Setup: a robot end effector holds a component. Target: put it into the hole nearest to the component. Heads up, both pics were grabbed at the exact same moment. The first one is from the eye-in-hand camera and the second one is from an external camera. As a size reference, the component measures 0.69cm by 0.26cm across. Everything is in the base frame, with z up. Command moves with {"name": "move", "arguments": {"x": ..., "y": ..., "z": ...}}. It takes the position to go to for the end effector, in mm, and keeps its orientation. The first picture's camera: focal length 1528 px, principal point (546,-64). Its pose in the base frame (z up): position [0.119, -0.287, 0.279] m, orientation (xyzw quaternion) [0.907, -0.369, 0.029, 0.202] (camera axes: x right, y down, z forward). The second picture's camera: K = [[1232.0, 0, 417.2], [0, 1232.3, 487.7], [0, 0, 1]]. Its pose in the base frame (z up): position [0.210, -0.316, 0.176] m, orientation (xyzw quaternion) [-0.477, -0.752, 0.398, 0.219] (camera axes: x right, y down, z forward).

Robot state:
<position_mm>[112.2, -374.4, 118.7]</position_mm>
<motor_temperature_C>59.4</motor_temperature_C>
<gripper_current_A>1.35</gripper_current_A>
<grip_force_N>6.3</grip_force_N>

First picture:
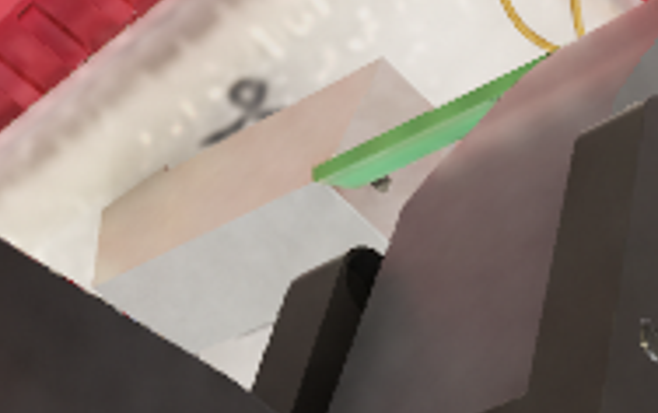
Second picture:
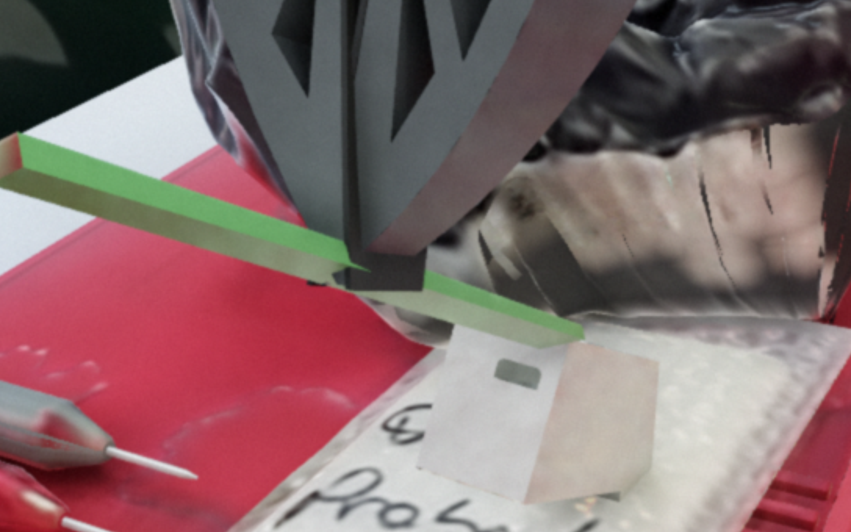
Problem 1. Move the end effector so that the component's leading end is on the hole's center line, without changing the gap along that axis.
{"name": "move", "arguments": {"x": 116.0, "y": -381.1, "z": 112.6}}
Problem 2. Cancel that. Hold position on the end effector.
{"name": "move", "arguments": {"x": 112.2, "y": -374.4, "z": 118.7}}
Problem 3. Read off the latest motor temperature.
59.4 C
